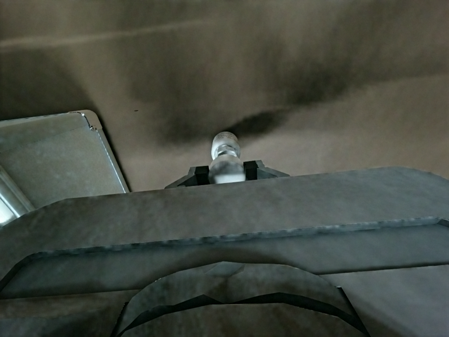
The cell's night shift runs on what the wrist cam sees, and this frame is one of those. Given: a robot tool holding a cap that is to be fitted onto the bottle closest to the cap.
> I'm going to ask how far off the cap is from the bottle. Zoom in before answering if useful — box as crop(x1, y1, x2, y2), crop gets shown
crop(170, 120, 270, 220)
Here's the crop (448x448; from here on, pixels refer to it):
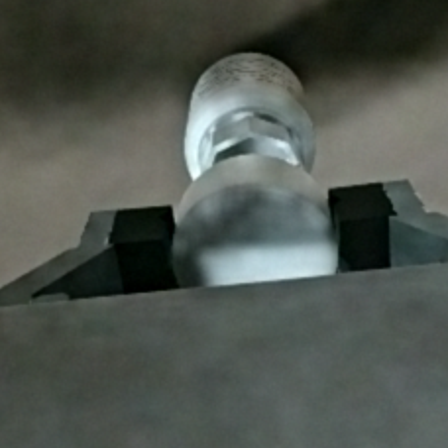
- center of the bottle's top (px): [251, 181]
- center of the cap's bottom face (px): [254, 225]
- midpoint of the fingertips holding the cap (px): [253, 227]
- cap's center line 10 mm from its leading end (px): [254, 250]
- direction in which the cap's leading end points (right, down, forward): [0.00, -0.44, 0.90]
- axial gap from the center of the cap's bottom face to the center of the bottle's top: 29.8 mm
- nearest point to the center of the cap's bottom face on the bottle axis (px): [254, 243]
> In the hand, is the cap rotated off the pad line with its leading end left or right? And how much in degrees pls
right, 1°
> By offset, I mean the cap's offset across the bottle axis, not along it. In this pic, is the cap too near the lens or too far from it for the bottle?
Too near
